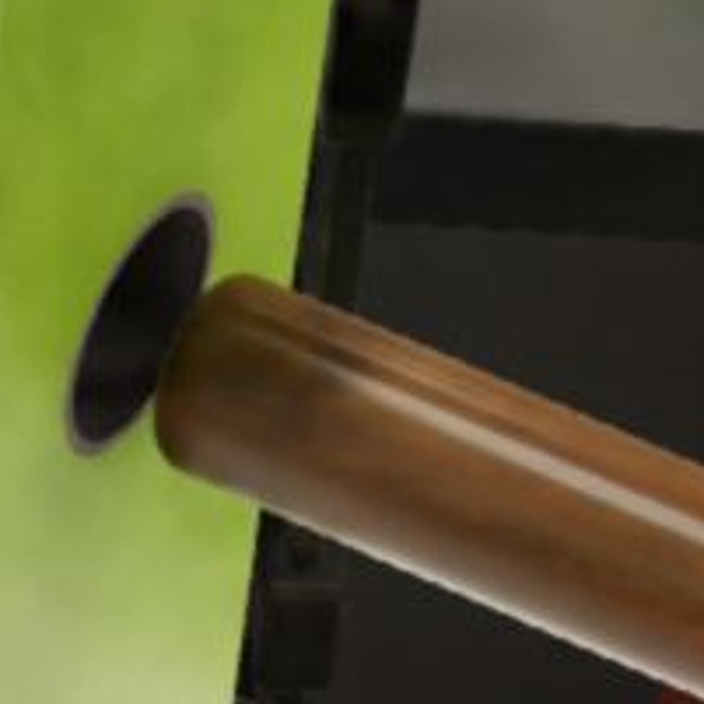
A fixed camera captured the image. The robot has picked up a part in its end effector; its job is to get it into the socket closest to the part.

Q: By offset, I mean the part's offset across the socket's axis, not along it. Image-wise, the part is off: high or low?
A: Low

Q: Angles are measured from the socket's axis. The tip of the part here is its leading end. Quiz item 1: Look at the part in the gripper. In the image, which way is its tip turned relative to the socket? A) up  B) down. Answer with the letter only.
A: B

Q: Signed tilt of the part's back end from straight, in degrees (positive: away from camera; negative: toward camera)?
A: -3°

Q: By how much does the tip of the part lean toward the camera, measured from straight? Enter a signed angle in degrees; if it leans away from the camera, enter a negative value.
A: -3°
